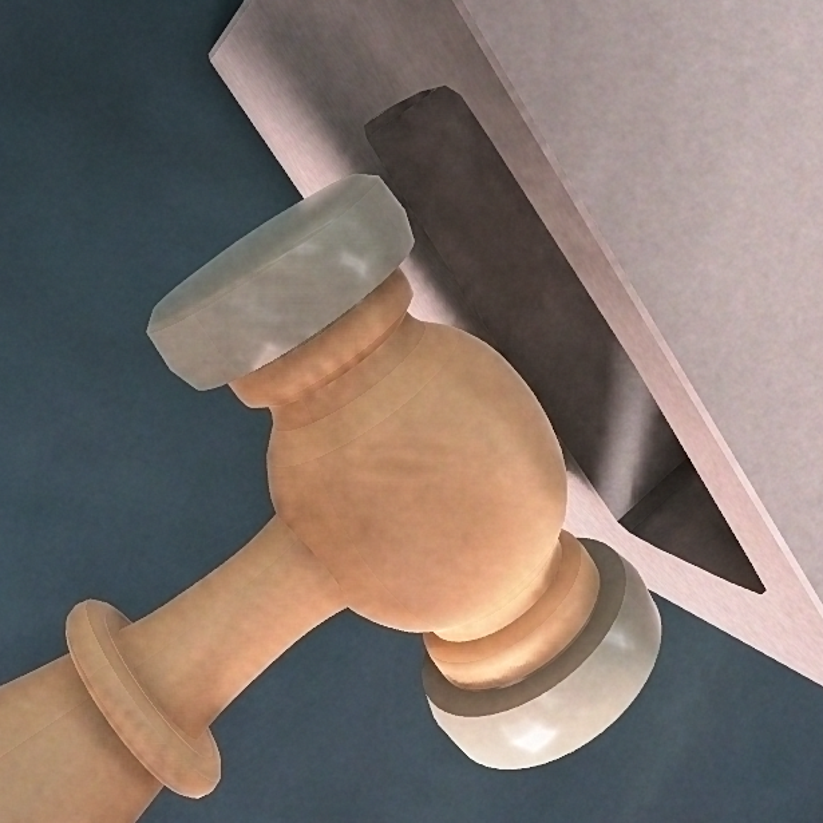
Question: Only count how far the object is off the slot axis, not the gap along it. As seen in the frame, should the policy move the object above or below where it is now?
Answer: Above
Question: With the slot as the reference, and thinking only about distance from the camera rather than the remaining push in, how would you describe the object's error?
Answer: Further from the camera than the target
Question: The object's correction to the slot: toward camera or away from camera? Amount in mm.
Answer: Toward camera, 5.2 mm.
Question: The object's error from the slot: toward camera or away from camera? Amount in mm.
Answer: Away from camera, 5.2 mm.
